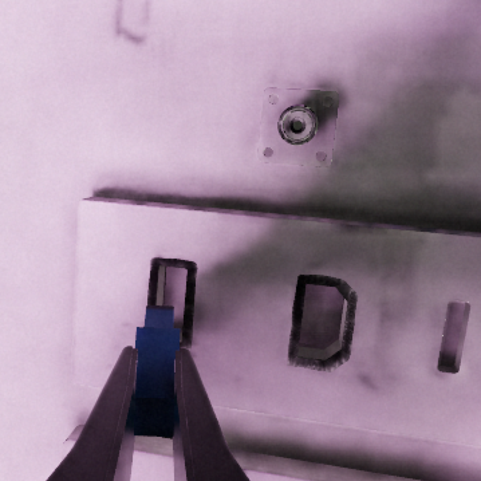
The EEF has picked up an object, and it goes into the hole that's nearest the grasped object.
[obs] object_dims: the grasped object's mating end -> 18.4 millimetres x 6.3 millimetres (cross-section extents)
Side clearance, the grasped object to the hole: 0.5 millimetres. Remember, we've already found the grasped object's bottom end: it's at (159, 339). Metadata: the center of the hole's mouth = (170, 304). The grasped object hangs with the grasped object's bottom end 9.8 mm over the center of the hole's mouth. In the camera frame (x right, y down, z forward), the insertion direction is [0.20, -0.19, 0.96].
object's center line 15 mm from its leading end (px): (156, 379)
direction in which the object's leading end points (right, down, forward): [0.02, -0.46, 0.89]
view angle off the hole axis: 19 degrees
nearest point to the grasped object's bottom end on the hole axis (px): (161, 315)
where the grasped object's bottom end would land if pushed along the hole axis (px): (168, 327)
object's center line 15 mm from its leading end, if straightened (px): (143, 361)
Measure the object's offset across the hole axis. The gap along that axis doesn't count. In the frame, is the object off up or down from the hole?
down
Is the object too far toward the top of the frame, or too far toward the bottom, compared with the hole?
Too far toward the bottom
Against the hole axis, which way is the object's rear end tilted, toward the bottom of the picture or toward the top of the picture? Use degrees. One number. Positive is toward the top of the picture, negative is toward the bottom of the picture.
-16
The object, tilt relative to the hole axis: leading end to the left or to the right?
left
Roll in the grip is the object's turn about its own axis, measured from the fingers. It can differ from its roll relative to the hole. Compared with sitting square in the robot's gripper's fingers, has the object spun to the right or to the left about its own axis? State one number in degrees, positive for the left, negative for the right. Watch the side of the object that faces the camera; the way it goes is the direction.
0
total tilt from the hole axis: 19 degrees
